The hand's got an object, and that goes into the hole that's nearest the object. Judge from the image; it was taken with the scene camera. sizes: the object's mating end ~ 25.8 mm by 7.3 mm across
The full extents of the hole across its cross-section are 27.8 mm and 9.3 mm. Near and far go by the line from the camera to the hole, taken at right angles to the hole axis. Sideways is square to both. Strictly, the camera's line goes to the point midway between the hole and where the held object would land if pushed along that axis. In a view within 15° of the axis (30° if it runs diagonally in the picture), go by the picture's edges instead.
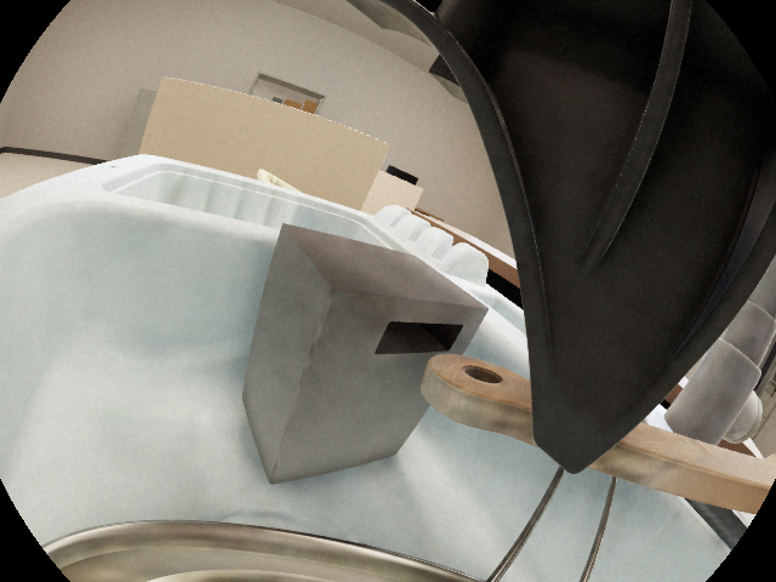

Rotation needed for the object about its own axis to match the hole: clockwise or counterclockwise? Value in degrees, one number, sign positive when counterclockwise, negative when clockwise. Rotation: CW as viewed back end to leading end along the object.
1

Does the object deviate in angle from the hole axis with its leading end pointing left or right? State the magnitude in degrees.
20 degrees left

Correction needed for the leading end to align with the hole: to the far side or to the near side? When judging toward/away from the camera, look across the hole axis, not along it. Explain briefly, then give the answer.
Leading end at (430, 367), hole at (423, 338)
Gap along the axis ≈ 5.8 mm
Pushed straight in, it lands at (417, 353)
Its miss has a component of 6.3 px to the far side
Scale that way ≈ 2.08 px/mm
Offset = 6.3 / 2.08 = 3.0 mm
Answer: Near side

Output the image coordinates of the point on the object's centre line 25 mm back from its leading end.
(523, 407)

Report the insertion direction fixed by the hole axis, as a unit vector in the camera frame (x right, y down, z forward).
[-0.52, -0.49, 0.70]

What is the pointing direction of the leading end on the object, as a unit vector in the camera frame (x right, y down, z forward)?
[-0.77, -0.26, 0.58]

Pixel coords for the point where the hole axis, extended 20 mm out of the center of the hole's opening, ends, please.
(477, 391)

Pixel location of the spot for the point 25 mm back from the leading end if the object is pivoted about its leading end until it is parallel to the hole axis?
(499, 438)
